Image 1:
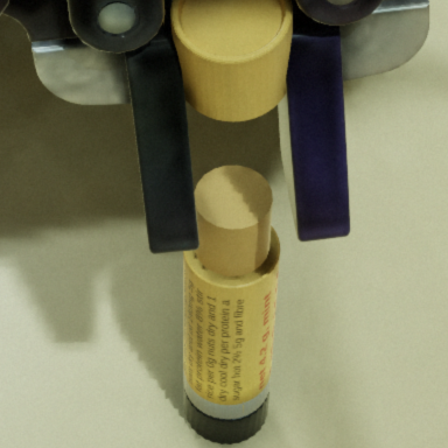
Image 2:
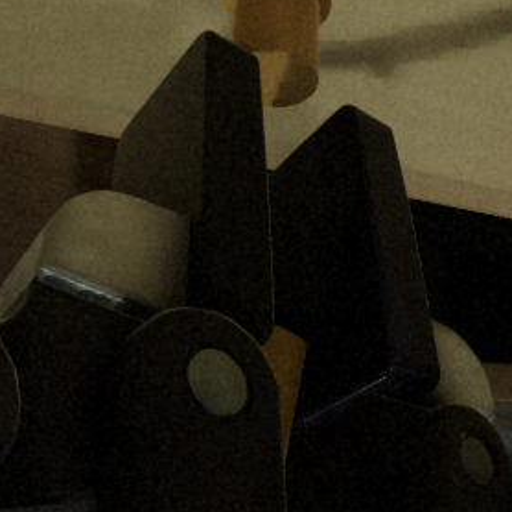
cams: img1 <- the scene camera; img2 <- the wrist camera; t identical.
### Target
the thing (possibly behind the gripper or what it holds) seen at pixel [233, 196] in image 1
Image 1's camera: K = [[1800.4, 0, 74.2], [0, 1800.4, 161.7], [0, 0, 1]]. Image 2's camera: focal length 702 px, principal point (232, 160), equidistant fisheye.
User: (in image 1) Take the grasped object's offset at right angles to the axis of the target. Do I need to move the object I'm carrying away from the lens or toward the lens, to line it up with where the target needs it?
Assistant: I need to move it away from the lens.
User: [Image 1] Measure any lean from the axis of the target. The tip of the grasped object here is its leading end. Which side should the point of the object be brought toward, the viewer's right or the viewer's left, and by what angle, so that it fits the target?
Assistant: The viewer's left, 2.3°
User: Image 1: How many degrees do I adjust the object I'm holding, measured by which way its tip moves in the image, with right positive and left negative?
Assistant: -2.3°
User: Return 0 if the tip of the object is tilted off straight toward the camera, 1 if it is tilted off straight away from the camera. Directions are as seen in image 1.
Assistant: 1
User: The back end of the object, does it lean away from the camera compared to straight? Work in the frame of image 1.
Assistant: No
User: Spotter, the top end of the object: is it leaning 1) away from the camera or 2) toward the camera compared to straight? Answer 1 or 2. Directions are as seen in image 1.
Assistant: 2
